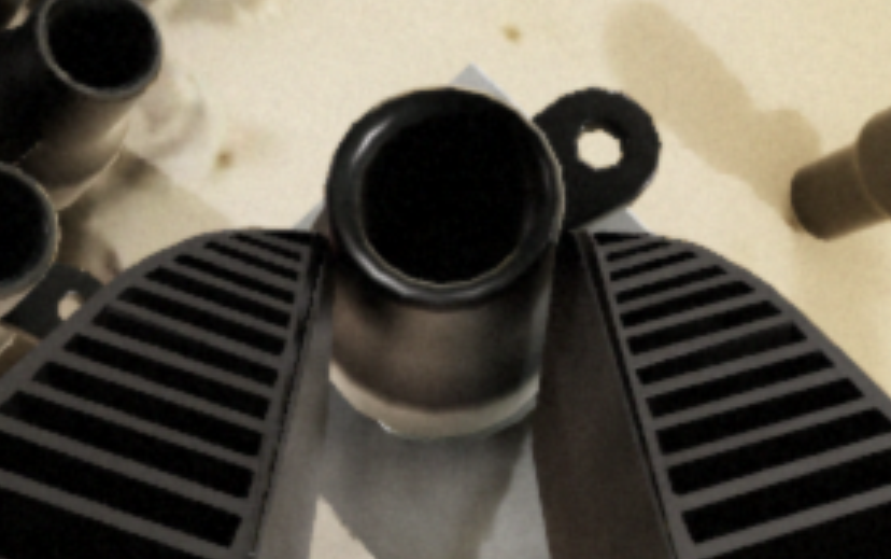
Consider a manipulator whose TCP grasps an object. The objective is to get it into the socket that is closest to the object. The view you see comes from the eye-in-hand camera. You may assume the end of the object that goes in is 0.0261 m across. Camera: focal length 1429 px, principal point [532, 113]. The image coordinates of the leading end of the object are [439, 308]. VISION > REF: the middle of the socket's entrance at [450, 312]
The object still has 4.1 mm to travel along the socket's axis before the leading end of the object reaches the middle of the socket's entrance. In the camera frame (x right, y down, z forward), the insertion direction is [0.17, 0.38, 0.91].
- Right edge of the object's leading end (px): [566, 309]
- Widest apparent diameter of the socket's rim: 264 px
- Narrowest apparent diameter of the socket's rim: 244 px
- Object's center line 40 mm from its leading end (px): [444, 197]
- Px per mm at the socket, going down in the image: 9.2
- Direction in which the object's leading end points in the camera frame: [-0.07, 0.34, 0.94]
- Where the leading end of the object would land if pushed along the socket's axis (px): [448, 318]
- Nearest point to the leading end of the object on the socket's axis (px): [441, 302]
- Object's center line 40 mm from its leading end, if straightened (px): [323, 176]
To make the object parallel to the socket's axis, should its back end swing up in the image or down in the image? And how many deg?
Up, 2.7°
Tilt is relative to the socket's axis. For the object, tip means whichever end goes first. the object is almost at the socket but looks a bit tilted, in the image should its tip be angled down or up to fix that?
its tip should be angled down.
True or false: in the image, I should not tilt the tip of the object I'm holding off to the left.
True
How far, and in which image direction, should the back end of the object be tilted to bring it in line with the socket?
13.7° to the left
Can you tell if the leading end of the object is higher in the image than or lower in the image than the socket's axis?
Lower
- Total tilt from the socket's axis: 14.0°
